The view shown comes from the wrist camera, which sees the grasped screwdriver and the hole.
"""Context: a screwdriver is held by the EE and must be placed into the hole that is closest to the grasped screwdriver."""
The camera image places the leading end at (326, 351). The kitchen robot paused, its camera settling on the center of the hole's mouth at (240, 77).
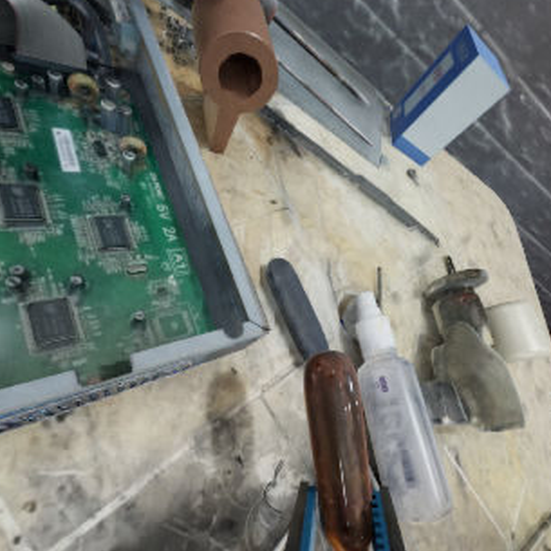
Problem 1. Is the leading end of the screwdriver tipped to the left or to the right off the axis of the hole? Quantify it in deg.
7° right
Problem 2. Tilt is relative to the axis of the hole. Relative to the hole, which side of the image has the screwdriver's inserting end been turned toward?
Right
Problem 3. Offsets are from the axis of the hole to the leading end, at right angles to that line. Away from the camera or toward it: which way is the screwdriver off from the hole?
toward
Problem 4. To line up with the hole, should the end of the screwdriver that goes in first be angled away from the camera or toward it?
away
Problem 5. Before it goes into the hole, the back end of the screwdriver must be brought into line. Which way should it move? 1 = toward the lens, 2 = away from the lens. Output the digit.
1
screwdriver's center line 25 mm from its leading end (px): (333, 408)
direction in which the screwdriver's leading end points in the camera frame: [-0.11, -0.97, 0.23]
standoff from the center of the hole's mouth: 183.5 mm
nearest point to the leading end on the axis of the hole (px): (301, 357)
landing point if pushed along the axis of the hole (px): (257, 67)
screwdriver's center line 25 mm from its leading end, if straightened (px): (339, 407)
